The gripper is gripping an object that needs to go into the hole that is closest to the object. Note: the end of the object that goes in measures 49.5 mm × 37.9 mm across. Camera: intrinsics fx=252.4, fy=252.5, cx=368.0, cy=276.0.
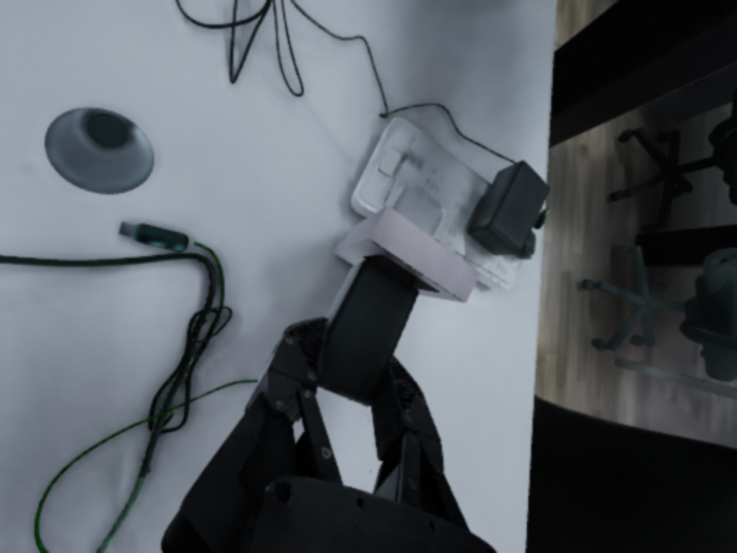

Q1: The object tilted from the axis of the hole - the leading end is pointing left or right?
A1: left
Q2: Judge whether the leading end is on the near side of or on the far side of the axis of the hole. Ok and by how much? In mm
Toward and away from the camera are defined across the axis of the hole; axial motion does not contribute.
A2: Can't tell exactly from this view: somewhere between 6.0 mm to the near side and 16.0 mm to the far side. I'd look again from closer, or from another side.
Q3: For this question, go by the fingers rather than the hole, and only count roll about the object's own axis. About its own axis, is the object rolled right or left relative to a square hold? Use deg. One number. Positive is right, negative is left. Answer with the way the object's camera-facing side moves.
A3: -1
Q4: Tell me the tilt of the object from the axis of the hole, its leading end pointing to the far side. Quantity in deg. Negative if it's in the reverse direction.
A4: +6
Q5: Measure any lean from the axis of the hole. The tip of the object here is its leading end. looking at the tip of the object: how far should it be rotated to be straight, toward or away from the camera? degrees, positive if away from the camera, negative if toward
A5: -6°
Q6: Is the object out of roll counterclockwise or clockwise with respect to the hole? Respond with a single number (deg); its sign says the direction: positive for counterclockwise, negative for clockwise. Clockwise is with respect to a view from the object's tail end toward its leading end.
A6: +6
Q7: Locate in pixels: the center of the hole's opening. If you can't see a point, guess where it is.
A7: [399, 273]
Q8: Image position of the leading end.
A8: [384, 276]
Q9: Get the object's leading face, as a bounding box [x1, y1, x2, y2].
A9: [352, 257, 420, 292]
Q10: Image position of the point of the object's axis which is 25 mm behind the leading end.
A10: [371, 305]
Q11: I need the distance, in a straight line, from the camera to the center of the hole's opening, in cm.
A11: 19.8 cm
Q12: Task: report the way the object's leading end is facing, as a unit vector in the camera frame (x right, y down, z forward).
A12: [0.43, -0.87, 0.26]
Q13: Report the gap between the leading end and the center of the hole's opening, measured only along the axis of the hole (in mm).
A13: 7.1 mm
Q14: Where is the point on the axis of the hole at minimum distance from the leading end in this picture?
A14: [395, 281]
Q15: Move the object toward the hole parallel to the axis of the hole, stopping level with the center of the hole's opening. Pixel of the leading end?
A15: [388, 269]
